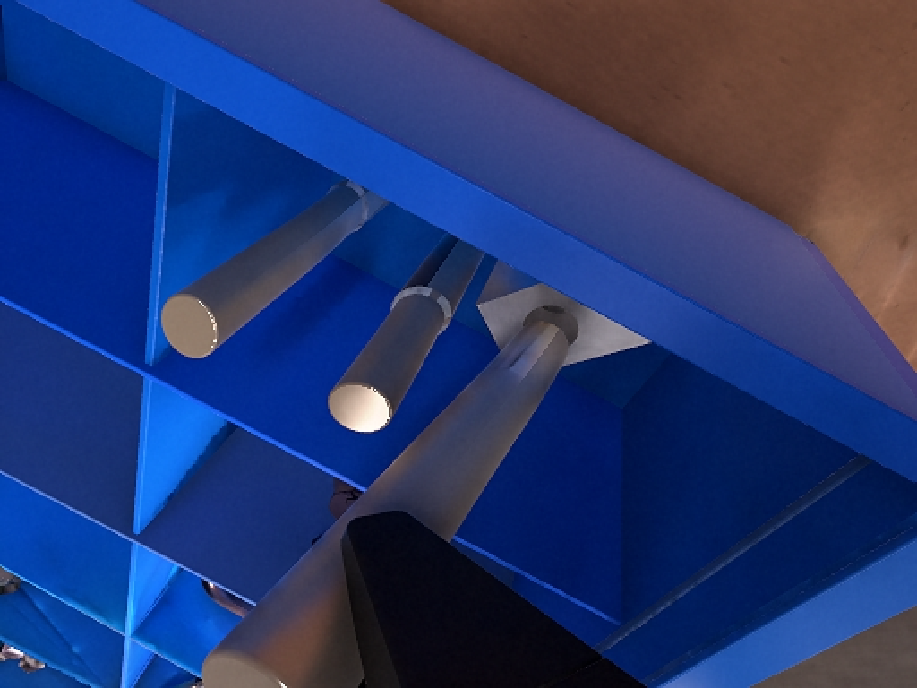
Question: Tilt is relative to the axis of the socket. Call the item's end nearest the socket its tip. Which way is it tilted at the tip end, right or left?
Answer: right
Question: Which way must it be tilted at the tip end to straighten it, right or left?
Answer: left
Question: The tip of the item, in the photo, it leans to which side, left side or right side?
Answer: right
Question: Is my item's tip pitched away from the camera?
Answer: Yes.
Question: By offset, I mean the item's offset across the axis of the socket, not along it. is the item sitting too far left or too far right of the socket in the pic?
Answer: too far left
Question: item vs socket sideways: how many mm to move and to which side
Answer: 1.3 mm, right
